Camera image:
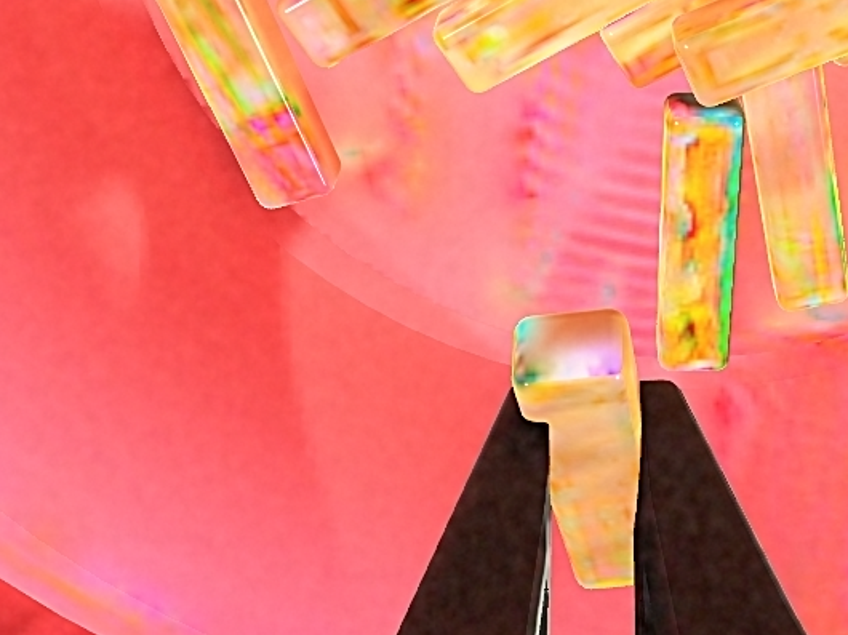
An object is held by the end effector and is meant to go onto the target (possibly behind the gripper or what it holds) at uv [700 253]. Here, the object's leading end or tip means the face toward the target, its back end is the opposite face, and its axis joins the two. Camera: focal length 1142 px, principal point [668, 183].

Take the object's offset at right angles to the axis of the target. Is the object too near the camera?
Yes
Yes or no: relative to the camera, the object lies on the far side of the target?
No
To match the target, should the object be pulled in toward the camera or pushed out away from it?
Pushed out
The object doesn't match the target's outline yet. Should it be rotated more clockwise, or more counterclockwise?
It should be rotated more clockwise.
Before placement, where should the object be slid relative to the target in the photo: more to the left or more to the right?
It should be slid more to the right.
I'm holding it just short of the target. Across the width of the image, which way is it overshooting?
To the left.
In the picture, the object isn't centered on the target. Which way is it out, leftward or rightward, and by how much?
Leftward, 12 mm
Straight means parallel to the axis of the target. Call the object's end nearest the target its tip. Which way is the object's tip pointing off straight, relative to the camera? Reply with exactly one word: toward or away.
toward
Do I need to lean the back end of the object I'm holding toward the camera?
Yes.
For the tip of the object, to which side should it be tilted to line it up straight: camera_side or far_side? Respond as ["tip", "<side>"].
["tip", "far_side"]
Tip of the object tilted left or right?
Right
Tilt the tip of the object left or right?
Left
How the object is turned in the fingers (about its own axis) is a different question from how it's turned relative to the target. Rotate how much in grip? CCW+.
-9°
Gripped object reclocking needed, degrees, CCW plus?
-9°
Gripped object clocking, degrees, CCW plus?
+9°
